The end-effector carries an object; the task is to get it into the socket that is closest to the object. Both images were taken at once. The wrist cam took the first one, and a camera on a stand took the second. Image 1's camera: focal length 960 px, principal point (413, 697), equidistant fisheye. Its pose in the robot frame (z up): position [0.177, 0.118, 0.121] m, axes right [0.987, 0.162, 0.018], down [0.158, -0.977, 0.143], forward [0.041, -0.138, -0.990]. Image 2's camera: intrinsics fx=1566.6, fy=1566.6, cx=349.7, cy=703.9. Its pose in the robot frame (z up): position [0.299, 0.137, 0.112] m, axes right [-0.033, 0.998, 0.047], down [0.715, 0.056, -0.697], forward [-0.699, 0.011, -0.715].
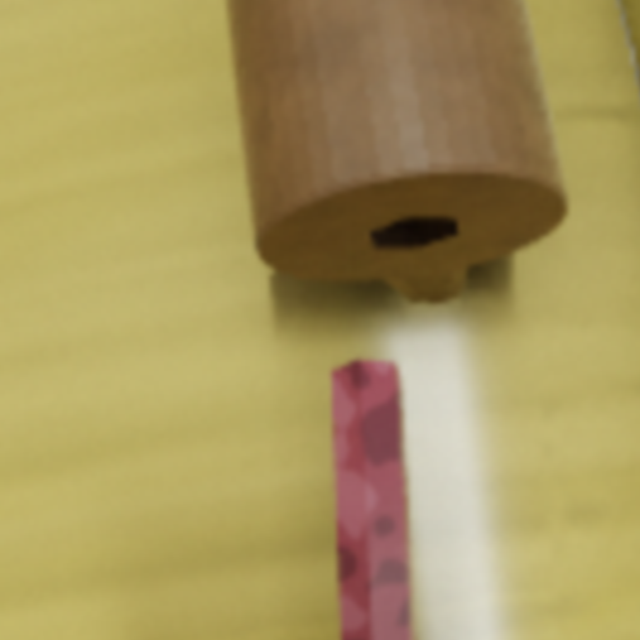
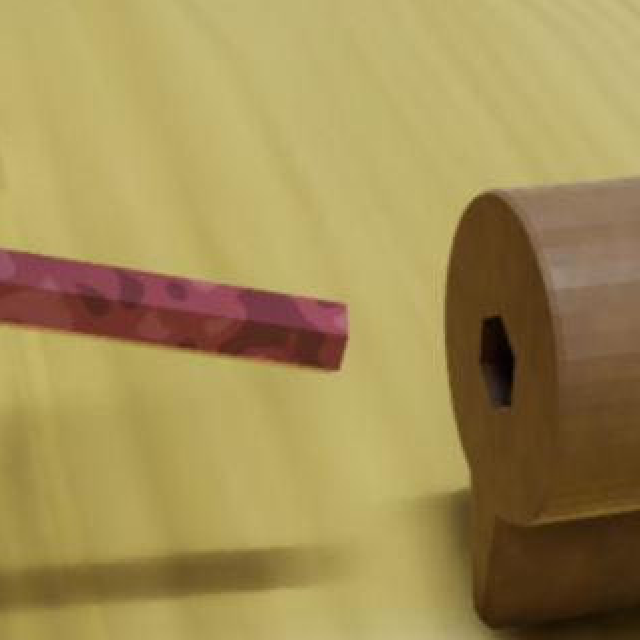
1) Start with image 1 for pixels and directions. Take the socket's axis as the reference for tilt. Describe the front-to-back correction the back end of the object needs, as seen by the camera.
Leaning away from the camera
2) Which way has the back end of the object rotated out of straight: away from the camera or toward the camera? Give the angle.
Toward the camera, 14°
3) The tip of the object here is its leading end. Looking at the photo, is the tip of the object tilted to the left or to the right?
To the right.
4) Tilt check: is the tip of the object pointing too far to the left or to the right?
right
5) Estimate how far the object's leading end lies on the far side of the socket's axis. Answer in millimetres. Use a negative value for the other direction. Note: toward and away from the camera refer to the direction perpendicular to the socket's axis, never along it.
-0.5
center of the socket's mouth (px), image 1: (413, 233)
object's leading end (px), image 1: (366, 374)
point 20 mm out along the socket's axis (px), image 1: (443, 427)
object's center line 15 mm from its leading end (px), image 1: (373, 522)
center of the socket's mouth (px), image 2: (496, 362)
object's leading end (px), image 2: (337, 339)
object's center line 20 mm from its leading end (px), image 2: (128, 307)
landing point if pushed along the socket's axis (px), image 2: (474, 323)
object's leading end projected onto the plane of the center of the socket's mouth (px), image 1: (347, 241)
